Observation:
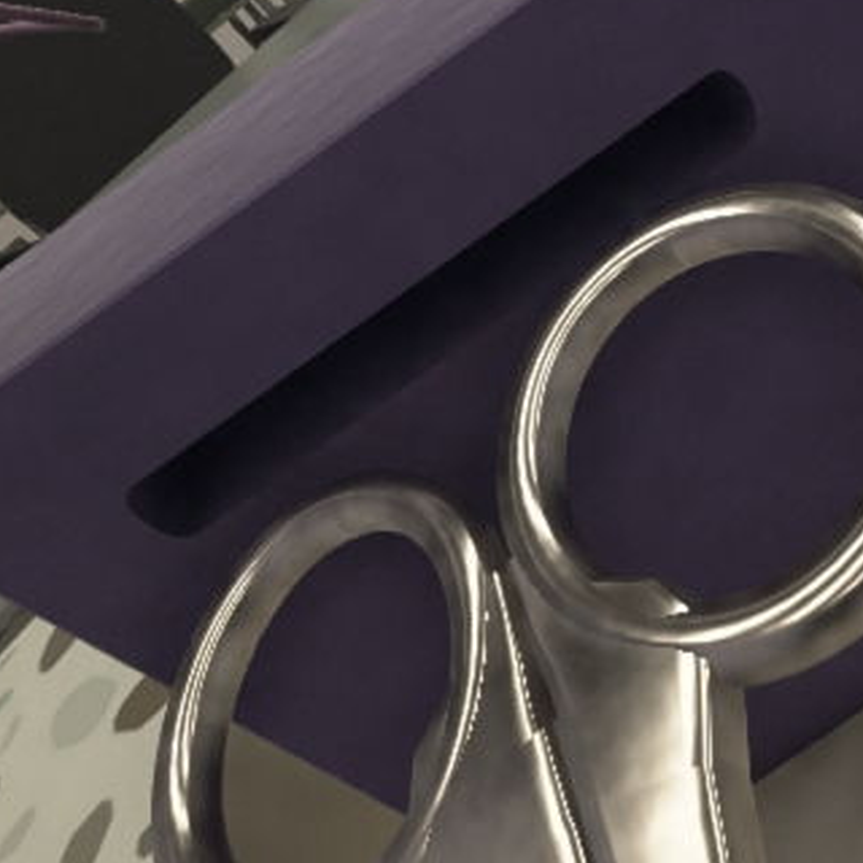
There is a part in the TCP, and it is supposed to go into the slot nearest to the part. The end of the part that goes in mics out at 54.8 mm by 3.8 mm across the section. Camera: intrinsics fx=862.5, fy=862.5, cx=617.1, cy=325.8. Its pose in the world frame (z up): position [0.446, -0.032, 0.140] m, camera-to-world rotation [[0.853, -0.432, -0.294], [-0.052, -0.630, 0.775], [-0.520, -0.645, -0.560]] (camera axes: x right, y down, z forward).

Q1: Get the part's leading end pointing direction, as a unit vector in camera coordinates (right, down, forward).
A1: [-0.35, -0.61, 0.71]

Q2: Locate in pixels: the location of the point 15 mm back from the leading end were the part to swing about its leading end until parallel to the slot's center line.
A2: [495, 539]

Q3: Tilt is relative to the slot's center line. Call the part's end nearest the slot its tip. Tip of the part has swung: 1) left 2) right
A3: 1

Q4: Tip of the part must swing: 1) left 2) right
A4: 2

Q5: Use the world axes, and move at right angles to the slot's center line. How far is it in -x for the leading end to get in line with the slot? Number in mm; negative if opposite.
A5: -0.3

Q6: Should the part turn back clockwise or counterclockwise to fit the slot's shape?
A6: clockwise

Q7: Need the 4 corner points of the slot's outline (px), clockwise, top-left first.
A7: [111, 500], [730, 58], [767, 129], [180, 546]

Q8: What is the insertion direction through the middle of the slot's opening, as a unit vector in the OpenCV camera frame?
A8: [-0.30, -0.48, 0.83]

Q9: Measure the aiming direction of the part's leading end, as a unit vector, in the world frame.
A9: [-0.25, 0.95, 0.17]

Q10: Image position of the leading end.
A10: [455, 386]

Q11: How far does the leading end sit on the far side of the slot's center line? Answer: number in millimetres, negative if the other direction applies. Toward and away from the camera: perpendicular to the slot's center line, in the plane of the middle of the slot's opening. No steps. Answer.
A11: -0.2

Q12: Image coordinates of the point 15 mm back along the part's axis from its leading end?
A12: [514, 566]

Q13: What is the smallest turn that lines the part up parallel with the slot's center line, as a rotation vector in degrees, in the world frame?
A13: [-10, -3, 2]

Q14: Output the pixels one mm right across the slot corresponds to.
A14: 13.1

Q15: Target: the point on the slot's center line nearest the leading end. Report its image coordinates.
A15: [463, 387]

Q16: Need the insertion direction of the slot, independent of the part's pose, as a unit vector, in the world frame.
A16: [-0.29, 0.96, 0.00]

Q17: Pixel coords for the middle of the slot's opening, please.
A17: [442, 313]

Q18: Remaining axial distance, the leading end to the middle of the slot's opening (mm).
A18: 10.6 mm

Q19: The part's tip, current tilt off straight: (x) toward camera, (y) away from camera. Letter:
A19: x

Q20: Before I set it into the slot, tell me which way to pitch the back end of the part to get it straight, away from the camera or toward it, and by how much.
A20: Toward the camera by 10°

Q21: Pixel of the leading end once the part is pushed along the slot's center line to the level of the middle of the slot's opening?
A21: [436, 312]
